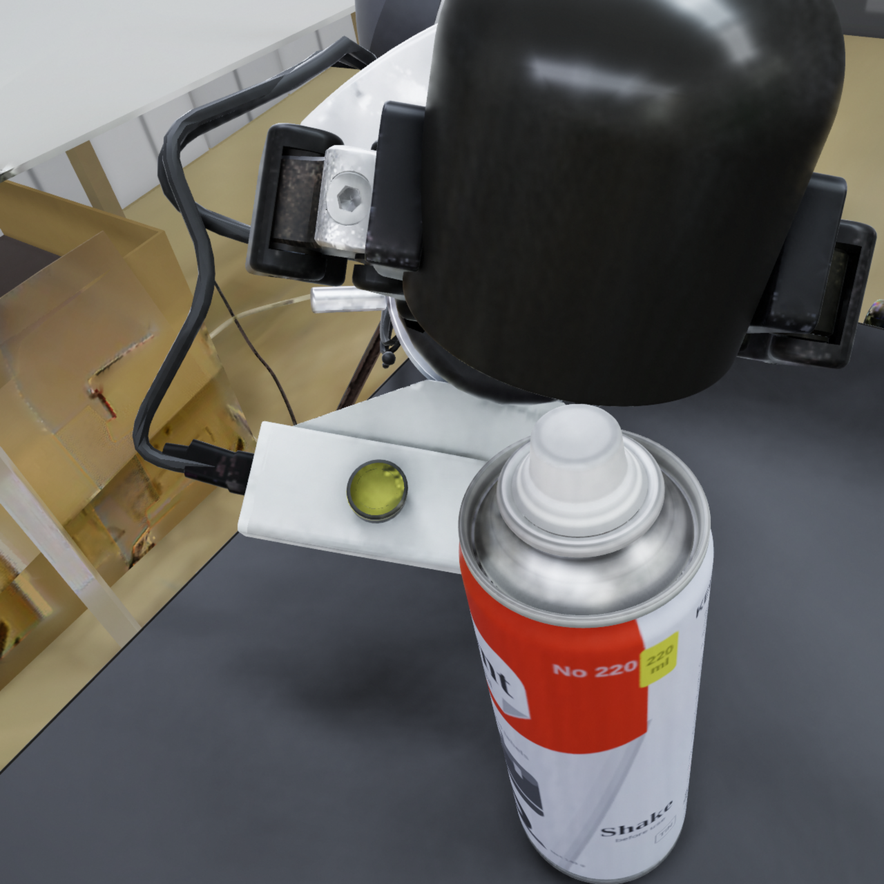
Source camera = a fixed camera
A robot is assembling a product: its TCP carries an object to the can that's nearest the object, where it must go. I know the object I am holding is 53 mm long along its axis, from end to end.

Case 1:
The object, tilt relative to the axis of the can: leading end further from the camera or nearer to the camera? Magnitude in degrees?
6° nearer
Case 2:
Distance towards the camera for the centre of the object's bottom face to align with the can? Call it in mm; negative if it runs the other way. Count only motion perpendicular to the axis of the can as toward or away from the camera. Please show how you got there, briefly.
Leading end at (570, 300), can at (576, 433)
Gap along the axis ≈ 31.4 mm
Pushed straight on, it lands at (579, 438)
Its miss has a component of 6.0 px nearer to the camera
Scale that way ≈ 3.97 px/mm
Offset = 6.0 / 3.97 = 1.5 mm
Final answer: -1.5
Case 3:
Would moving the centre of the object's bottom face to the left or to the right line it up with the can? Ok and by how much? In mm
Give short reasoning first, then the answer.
Leading end at (570, 300), can at (576, 433)
Gap along the axis ≈ 31.4 mm
Pushed straight on, it lands at (579, 438)
Its miss has a component of 2.8 px to the right
Scale that way ≈ 5.57 px/mm
Offset = 2.8 / 5.57 = 0.5 mm
Final answer: 0.5 mm left
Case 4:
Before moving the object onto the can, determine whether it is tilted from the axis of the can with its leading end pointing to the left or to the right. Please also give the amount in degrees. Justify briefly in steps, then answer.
Leading end at (570, 300)
30 mm back along its center line: (621, 109)
If it were straight, that would be at (559, 118)
The difference has a component of 63.8 px to the right
At about 7.67 px/mm, that's 63.8 / 7.67 = 8.3 mm
Its tail end leans asin(8.3 / 30) = 16° that way, so its leading end points to the left
Final answer: 16° left
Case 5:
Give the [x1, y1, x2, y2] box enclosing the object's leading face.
[403, 219, 737, 407]
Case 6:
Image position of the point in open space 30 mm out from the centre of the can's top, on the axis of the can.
(567, 301)
